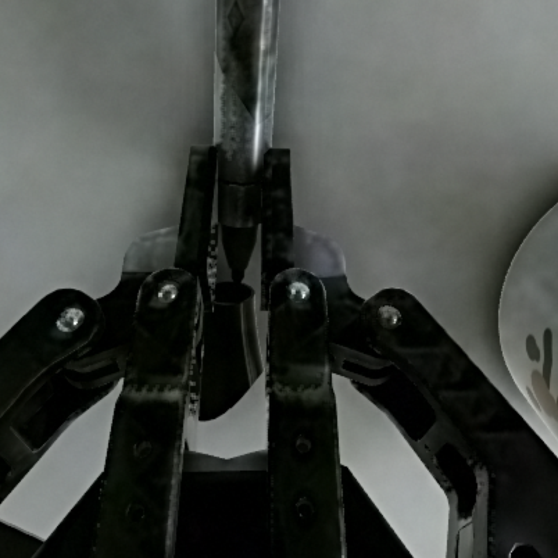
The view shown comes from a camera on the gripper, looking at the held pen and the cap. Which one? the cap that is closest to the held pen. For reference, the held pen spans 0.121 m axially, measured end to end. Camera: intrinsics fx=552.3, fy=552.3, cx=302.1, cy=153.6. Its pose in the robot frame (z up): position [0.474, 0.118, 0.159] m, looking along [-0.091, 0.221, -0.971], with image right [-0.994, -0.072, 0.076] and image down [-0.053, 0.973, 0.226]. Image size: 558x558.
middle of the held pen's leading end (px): (237, 284)
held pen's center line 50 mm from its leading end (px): (243, 125)
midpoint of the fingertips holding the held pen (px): (241, 169)
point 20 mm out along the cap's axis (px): (231, 227)
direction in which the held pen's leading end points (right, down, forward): [-0.08, 0.92, 0.38]
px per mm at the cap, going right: 3.4
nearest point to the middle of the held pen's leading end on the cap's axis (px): (228, 287)
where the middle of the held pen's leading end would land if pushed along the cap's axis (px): (237, 288)
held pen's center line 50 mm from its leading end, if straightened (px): (245, 117)
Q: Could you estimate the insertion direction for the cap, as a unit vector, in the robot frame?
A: [0.00, 1.00, 0.02]
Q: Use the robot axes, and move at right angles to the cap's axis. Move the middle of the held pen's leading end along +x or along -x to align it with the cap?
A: +x
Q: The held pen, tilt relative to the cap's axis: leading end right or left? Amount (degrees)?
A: right, 1°
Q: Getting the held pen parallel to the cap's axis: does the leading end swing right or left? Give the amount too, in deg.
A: left, 1°
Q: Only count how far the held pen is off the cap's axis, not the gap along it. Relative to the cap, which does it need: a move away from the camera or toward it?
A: toward
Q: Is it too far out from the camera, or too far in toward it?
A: Too far out from the camera, 2.8 mm.
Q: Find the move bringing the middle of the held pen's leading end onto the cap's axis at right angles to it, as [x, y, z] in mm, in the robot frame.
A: [2.6, 0.0, 2.8]
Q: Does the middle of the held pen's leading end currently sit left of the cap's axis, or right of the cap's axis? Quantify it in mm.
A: right, 2.6 mm
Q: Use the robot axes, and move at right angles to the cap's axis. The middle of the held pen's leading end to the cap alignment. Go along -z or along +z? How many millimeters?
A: +z, 2.8 mm
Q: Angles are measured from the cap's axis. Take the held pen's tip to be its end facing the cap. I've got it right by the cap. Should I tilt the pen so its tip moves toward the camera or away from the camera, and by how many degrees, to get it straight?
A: Tip toward the camera, 11°
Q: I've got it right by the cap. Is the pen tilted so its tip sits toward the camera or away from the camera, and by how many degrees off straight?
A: Tip away from the camera, 11°
